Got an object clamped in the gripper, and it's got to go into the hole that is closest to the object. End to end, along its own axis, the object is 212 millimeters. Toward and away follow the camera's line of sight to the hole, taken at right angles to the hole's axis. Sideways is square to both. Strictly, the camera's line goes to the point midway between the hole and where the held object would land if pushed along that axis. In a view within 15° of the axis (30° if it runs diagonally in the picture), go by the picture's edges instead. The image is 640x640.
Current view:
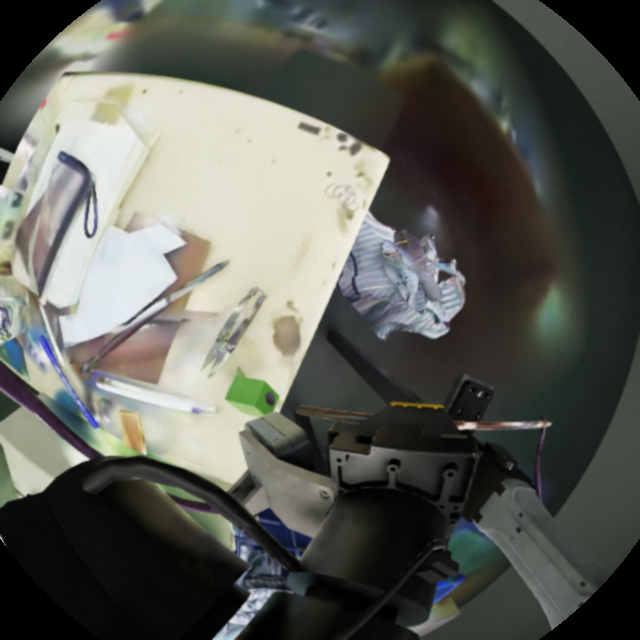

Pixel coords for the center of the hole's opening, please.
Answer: (270, 398)

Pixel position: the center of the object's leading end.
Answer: (297, 409)

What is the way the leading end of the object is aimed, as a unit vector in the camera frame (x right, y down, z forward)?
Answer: [-0.91, 0.00, 0.42]

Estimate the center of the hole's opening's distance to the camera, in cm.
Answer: 25.3 cm

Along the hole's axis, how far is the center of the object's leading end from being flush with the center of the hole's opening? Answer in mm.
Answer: 28 mm

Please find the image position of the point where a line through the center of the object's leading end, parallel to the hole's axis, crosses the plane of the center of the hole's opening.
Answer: (270, 404)
